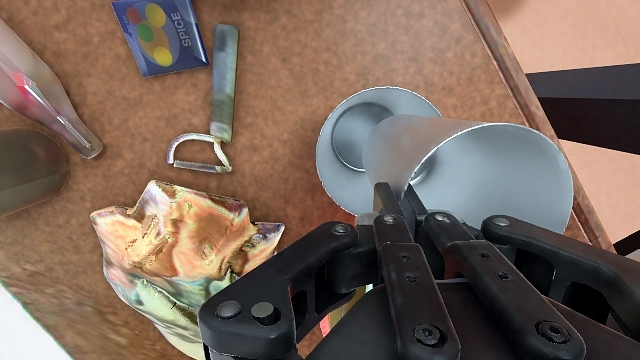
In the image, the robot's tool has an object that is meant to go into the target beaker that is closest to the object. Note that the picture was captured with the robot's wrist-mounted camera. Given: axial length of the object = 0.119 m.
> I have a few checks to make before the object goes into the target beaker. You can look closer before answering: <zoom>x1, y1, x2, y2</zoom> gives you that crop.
<zoom>270, 0, 520, 250</zoom>
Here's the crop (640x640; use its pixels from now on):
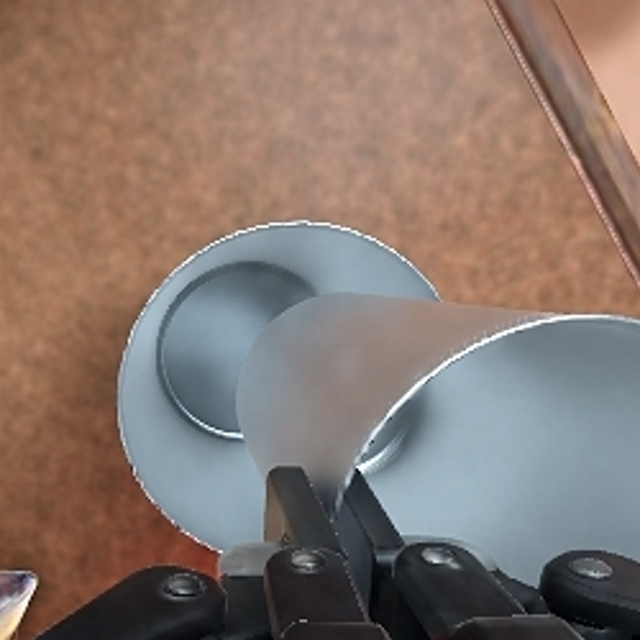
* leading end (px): (331, 391)
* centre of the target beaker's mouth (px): (291, 400)
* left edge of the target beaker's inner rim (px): (119, 400)
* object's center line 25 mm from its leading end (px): (360, 412)
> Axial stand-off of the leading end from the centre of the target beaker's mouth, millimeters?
Unclear when looking along the axis: about 14 to 45 mm. A side view would settle it.
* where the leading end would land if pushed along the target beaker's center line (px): (314, 378)
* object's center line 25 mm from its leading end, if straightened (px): (350, 406)
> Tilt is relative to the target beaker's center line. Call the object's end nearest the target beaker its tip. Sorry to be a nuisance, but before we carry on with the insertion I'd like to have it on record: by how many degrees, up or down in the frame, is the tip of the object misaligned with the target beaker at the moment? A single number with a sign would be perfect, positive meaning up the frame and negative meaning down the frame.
+4°
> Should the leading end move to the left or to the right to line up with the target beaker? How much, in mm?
7.2 mm left
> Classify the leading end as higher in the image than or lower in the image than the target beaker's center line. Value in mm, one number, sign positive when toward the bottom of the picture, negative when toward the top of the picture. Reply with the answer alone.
-7.3
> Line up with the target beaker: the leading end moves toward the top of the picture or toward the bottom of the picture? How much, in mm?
7.3 mm down
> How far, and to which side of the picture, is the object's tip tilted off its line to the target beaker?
7° to the left
